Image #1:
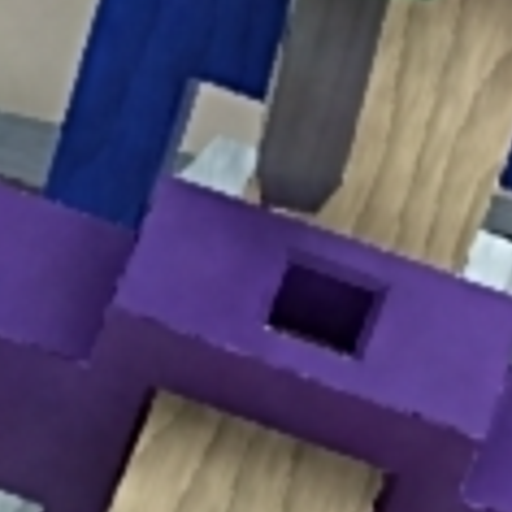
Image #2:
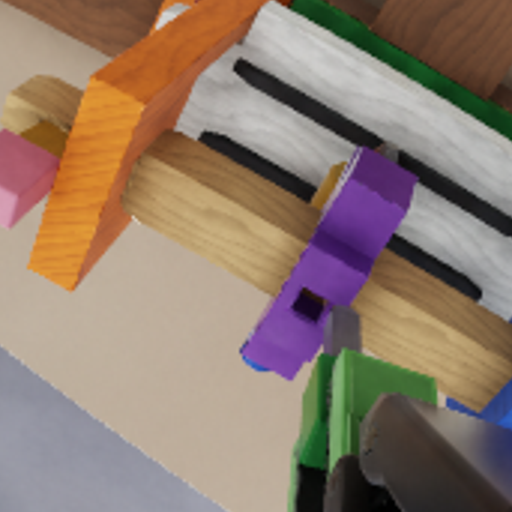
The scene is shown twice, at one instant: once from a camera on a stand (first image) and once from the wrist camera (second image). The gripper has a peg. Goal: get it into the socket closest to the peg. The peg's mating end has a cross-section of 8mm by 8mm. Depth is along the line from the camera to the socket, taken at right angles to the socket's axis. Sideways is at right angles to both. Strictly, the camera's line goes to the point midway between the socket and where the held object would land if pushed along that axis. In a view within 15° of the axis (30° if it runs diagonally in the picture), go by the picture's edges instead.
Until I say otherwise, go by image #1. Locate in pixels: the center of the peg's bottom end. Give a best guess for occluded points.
(290,196)
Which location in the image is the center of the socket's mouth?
(321,302)
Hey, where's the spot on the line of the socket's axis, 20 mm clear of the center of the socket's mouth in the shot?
(375,158)
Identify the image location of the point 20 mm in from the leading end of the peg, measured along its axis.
(334,18)
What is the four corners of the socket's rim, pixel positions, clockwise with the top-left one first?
(287,250), (384,284), (356,355), (259,320)
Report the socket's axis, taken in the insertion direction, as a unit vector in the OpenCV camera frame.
[-0.06, 0.56, 0.82]
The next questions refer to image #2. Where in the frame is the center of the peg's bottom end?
(341,312)
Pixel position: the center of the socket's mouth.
(309,306)
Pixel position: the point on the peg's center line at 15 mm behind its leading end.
(341,347)
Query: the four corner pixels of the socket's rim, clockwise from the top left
(302,286), (331,303), (316,326), (287,309)
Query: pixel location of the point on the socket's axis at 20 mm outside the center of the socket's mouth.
(291,350)
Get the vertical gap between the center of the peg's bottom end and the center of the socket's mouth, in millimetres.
4 mm
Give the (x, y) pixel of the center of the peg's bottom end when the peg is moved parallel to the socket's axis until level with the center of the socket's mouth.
(344,305)
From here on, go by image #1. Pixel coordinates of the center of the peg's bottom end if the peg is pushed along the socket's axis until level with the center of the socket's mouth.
(281,221)
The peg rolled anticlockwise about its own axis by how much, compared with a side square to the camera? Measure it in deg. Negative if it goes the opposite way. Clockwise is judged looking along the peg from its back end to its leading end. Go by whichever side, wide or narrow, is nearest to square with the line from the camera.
4.7
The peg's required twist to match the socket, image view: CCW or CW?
CW
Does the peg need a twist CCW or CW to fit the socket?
It needs a 10.6° twist CW.
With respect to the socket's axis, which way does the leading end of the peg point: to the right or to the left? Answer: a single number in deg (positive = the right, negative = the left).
4.6
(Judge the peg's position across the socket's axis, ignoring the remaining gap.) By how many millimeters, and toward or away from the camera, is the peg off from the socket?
8 mm away from the camera.
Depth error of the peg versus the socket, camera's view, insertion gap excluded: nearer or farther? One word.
farther
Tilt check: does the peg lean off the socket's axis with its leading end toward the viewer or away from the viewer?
toward
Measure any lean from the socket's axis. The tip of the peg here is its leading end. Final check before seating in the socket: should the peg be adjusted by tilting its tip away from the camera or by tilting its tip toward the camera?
It should be adjusted by tilting its tip 10.7° away from the camera.
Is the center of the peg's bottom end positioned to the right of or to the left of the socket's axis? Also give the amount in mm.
left, 6 mm
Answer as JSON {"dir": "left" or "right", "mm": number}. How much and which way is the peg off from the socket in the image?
{"dir": "left", "mm": 6}
